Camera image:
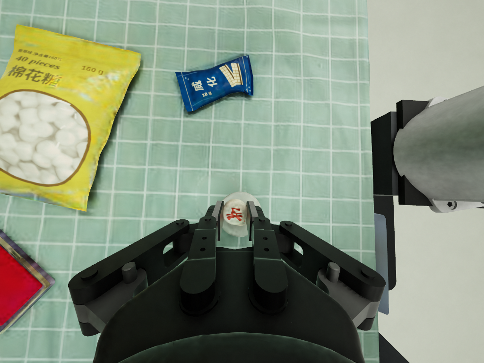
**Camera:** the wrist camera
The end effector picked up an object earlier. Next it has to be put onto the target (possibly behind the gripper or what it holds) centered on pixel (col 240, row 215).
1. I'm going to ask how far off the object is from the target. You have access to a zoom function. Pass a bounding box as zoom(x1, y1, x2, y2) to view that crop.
zoom(180, 160, 280, 260)
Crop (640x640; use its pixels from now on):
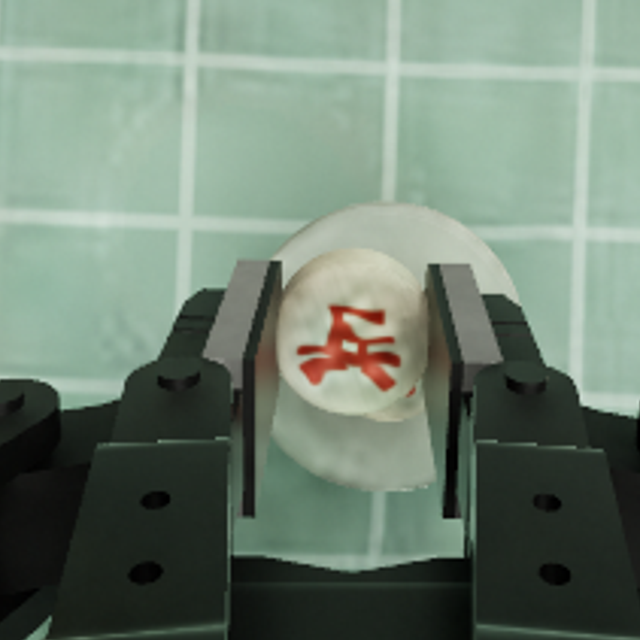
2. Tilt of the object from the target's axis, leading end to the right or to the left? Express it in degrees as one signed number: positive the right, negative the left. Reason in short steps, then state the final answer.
Leading end at x=353, y=318
10 mm back along its center line: x=352, y=343
If it were straight, that would be at x=352, y=326
The difference has a component of 0.2 px to the right
At about 6.52 px/mm, that's 0.2 / 6.52 = 0.0 mm
Its rear end leans asin(0.0 / 10) = 0° that way
So: 0
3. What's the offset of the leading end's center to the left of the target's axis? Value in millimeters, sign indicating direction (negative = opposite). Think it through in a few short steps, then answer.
Leading end at x=353, y=318, target at x=389, y=353
Gap along the axis ≈ 17.7 mm
Pushed straight on, it lands at x=353, y=306
Its miss has a component of 35.8 px to the left
Scale that way ≈ 5.5 px/mm
Offset = 35.8 / 5.5 = 6.5 mm
So: 6.5
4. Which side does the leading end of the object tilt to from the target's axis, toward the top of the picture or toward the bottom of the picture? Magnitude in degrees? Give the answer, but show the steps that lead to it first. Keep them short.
Leading end at x=353, y=318
10 mm back along its center line: x=352, y=343
If it were straight, that would be at x=352, y=326
The difference has a component of 17.6 px toward the bottom of the picture
At about 6.58 px/mm, that's 17.6 / 6.58 = 2.7 mm
Its rear end leans asin(2.7 / 10) = 16° that way, so its leading end points toward the top of the picture
So: 16 deg up
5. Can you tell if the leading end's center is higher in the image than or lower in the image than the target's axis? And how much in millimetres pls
8.5 mm higher
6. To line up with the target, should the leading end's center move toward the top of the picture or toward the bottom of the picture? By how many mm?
8.5 mm down
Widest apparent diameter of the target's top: 138 px
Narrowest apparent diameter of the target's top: 134 px
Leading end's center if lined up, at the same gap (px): x=392, y=370
